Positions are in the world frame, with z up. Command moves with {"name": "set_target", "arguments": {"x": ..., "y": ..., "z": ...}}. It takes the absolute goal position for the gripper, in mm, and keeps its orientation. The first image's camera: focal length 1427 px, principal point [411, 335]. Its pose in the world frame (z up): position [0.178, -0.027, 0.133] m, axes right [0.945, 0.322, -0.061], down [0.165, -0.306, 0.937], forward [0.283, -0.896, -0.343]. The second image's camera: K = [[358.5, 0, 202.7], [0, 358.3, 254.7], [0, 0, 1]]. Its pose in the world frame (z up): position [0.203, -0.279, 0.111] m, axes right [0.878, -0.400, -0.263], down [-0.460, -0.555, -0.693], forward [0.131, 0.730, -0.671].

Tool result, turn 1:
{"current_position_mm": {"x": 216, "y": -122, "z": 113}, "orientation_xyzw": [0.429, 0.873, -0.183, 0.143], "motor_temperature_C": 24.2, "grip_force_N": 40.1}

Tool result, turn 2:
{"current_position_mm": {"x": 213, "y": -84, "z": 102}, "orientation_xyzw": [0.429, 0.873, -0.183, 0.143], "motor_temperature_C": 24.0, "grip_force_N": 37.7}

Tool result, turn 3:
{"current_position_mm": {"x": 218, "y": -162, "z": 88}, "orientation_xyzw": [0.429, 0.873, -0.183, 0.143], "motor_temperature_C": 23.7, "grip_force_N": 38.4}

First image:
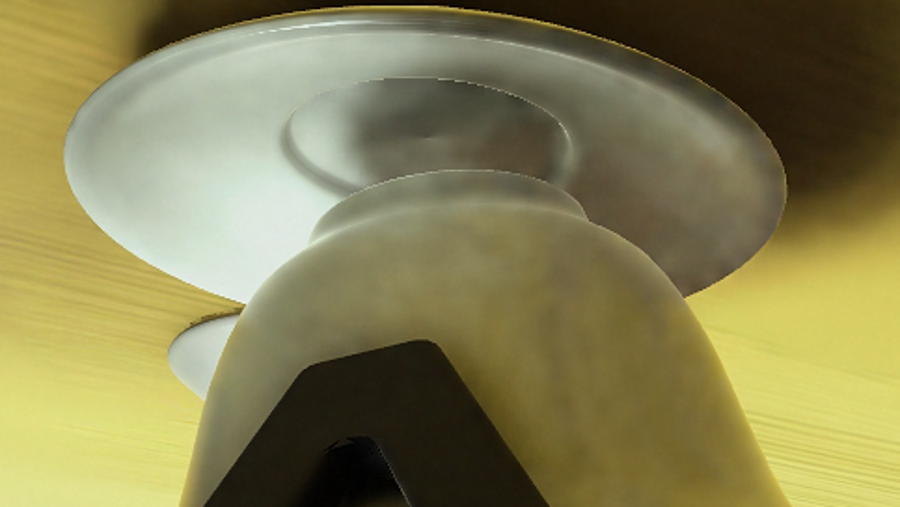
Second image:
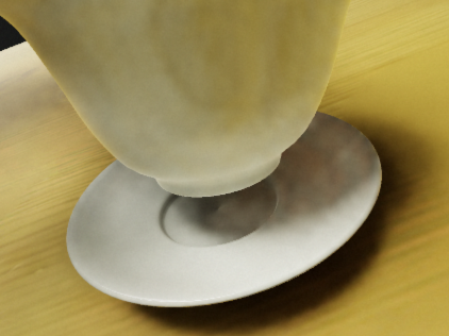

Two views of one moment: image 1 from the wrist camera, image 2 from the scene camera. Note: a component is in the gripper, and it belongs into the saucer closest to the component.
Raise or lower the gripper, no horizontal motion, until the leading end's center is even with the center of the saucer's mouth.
{"name": "set_target", "arguments": {"x": 218, "y": -162, "z": 85}}
